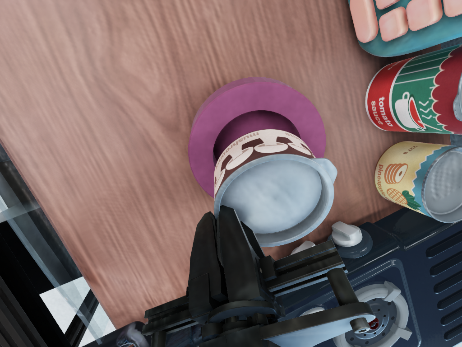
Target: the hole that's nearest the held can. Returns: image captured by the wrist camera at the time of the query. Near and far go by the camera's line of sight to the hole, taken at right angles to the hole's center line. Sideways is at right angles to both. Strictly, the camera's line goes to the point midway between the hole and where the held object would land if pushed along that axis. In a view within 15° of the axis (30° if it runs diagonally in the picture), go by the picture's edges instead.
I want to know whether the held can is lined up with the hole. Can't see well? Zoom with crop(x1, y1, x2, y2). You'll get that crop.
crop(160, 80, 350, 270)
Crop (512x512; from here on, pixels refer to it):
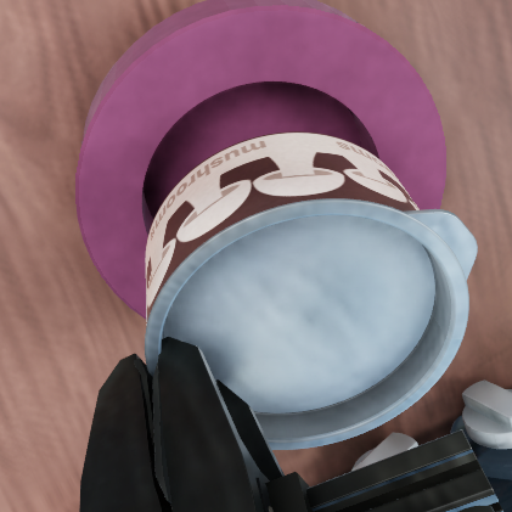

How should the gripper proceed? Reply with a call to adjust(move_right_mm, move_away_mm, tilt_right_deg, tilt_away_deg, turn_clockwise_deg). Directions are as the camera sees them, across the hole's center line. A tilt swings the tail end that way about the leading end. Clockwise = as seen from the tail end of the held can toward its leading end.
adjust(0.8, -1.4, 1, -4, 0)
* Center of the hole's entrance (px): (262, 201)
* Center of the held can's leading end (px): (279, 254)
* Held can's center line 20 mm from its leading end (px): (296, 306)
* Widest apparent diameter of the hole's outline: 244 px
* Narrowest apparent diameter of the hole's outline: 215 px
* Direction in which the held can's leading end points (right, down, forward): [-0.08, -0.56, 0.83]
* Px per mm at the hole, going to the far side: 3.2
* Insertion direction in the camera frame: [-0.06, -0.50, 0.87]
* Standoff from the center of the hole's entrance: 2.70 cm
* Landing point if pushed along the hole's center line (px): (261, 206)
